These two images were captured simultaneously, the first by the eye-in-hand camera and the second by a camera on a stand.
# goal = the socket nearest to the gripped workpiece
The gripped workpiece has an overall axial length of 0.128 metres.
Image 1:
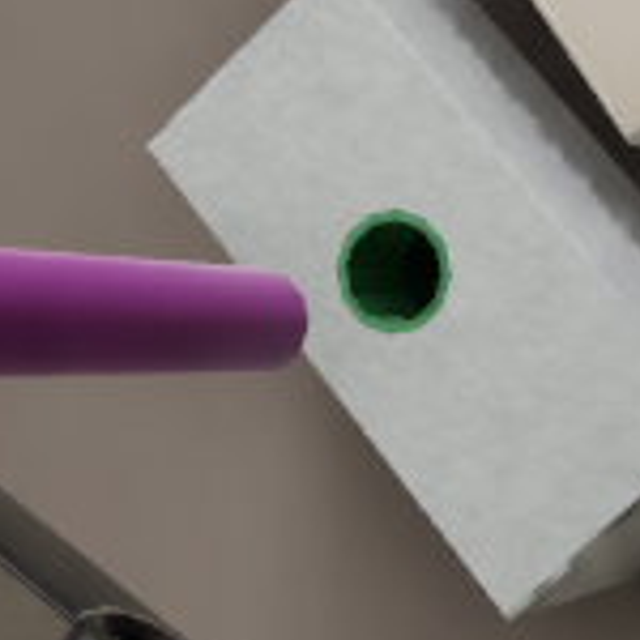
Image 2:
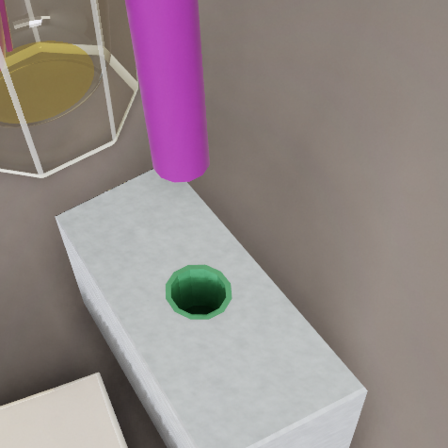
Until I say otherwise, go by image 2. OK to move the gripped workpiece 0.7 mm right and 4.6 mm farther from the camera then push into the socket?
No. That move goes the wrong way. Shift the gripped workpiece 0.7 mm right and 4.6 mm closer to the camera. Then guide it straight in.
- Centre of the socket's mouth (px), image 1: (393, 271)
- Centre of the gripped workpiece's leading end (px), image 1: (261, 321)
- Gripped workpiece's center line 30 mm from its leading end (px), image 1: (68, 315)
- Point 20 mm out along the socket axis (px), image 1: (298, 269)
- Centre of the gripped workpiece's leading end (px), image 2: (181, 161)
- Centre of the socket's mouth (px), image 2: (198, 291)
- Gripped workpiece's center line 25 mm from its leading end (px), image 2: (165, 31)
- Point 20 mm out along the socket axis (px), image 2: (192, 225)
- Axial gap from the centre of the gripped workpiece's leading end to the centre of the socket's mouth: 30.4 mm
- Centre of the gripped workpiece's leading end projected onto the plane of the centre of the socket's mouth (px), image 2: (191, 270)
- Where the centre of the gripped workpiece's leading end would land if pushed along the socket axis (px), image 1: (410, 318)
